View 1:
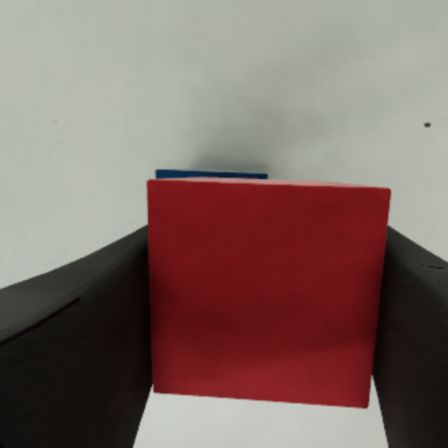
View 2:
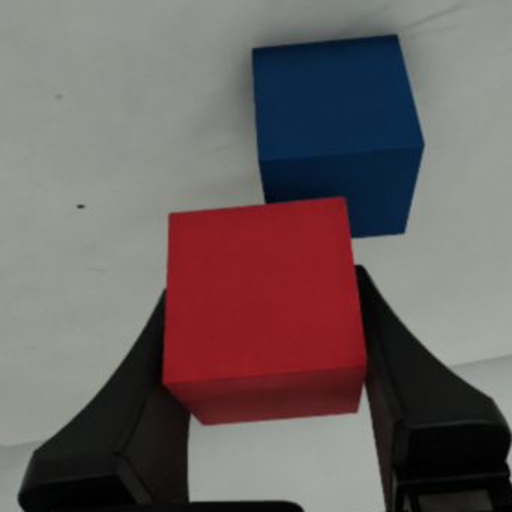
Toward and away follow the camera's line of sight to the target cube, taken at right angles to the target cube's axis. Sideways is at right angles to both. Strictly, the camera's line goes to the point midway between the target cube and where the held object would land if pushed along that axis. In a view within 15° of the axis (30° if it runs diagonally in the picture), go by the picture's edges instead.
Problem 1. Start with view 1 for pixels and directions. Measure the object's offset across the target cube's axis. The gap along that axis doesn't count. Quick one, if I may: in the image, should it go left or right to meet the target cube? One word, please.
left
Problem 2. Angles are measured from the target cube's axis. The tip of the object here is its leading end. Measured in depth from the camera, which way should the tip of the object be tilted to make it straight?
Toward the camera
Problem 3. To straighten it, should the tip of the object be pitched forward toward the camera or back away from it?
The tip should be pitched forward toward the camera.
